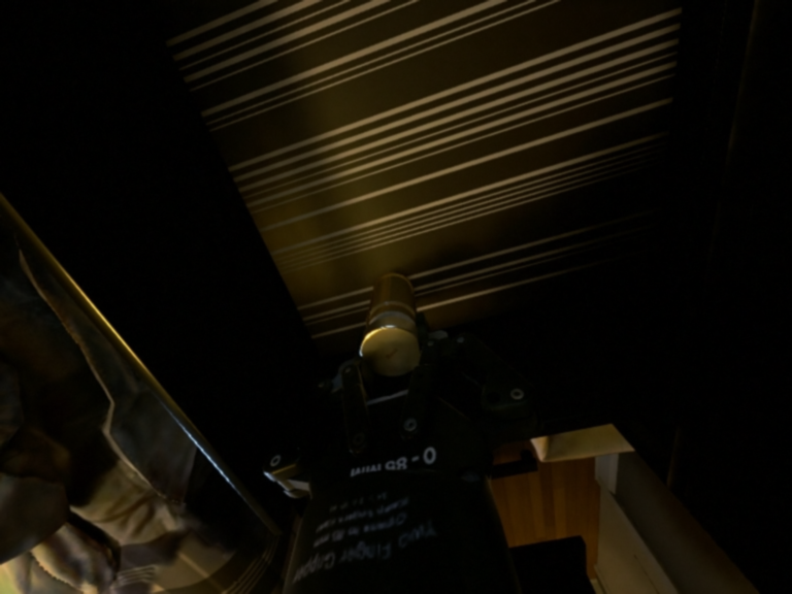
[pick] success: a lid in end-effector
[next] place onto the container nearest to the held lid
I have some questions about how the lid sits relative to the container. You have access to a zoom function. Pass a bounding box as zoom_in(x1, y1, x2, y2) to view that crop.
zoom_in(340, 260, 460, 380)
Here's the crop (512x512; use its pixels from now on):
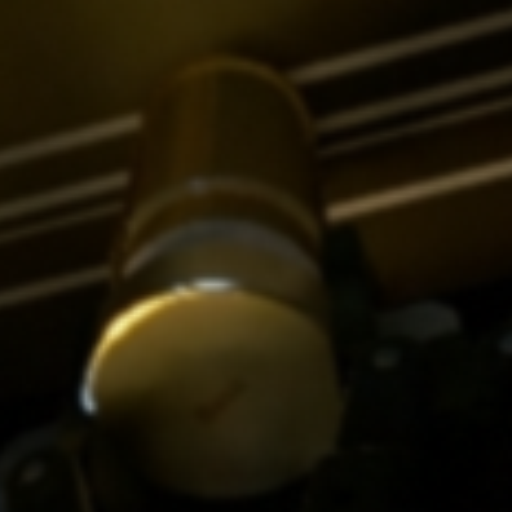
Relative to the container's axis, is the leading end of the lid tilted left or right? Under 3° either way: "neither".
neither
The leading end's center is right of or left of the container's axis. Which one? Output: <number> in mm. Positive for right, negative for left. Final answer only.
0.1
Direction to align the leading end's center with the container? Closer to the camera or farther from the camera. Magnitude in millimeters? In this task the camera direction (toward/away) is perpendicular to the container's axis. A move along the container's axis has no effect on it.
0.5 mm farther
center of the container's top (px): [223, 283]
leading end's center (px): [221, 349]
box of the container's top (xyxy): [112, 184, 331, 375]
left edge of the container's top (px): [111, 280]
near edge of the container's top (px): [226, 183]
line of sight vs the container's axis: 30°
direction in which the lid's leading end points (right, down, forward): [0.00, -0.47, 0.88]
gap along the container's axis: 23.2 mm
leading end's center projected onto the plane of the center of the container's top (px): [223, 281]
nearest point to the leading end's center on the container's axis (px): [221, 352]
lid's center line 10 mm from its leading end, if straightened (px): [220, 383]
